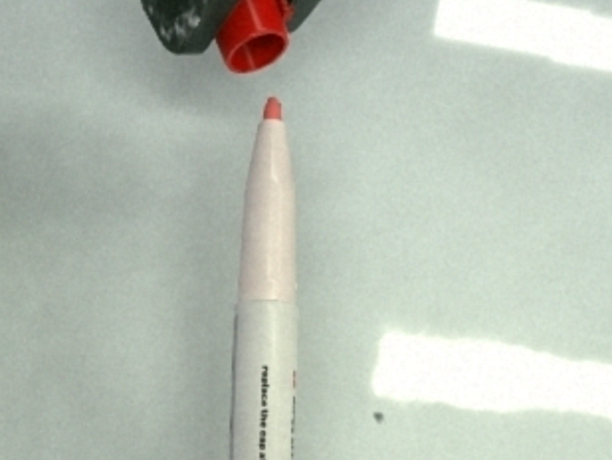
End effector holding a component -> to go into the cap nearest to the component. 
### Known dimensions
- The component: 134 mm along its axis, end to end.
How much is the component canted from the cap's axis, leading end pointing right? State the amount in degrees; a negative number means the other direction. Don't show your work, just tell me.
22

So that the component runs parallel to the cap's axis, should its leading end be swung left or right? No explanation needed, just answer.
left

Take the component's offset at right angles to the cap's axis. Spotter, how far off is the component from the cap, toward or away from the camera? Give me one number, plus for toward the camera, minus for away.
-3.9 mm

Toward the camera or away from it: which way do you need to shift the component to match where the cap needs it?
Toward

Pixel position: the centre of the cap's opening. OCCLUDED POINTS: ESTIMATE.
[257, 52]

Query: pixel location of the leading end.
[273, 97]

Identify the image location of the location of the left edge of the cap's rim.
[231, 64]

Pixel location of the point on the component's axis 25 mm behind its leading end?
[268, 256]

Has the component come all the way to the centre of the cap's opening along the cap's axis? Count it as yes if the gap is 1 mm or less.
no

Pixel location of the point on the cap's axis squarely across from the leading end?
[270, 86]

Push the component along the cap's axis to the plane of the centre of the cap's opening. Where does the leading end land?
[260, 65]
